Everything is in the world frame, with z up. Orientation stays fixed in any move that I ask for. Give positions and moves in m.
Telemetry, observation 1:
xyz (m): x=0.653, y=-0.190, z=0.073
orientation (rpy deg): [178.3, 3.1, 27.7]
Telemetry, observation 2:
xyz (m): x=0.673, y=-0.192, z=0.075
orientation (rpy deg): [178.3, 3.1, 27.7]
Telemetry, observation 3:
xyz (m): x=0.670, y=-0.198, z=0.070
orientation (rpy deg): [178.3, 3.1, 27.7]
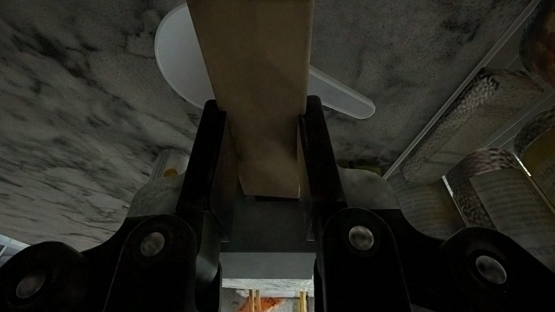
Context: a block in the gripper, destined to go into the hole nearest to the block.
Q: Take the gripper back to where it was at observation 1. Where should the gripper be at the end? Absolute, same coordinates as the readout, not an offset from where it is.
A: x=0.653, y=-0.190, z=0.073
